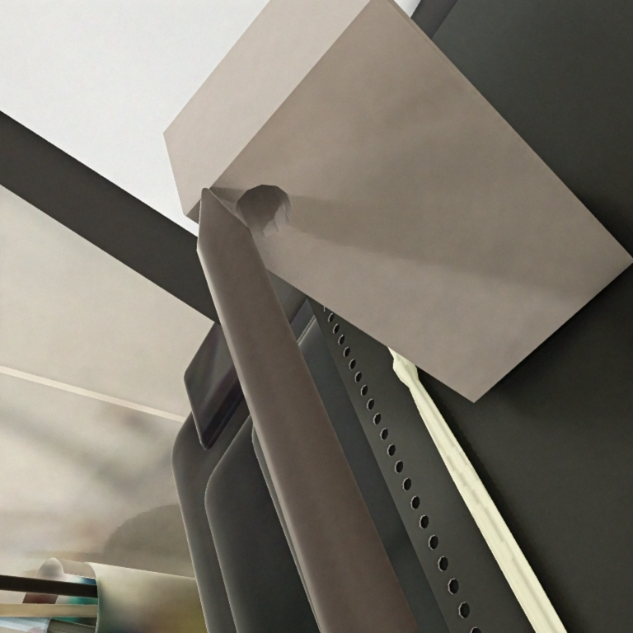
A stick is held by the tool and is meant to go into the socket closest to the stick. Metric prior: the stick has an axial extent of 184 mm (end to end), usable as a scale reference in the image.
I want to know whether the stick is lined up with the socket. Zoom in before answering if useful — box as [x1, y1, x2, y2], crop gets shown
[20, 50, 290, 320]
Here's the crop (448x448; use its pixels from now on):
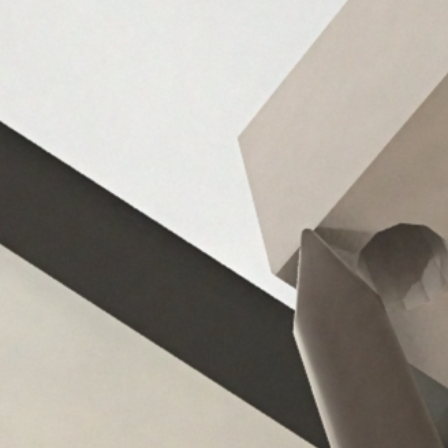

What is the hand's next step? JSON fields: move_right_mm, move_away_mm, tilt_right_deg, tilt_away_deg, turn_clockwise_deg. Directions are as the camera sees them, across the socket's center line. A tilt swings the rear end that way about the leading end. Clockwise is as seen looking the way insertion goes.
{"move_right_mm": 7.7, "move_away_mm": 7.8, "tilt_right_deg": -1, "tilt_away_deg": -7, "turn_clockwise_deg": 0}
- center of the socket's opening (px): (404, 267)
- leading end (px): (306, 231)
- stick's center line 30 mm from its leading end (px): (383, 438)
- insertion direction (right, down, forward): [-0.26, -0.59, 0.77]
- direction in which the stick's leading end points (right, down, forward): [-0.31, -0.66, 0.68]

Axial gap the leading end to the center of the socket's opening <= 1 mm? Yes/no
yes
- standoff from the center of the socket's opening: 0.5 mm
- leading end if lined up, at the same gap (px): (405, 270)
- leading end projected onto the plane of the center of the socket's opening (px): (305, 228)
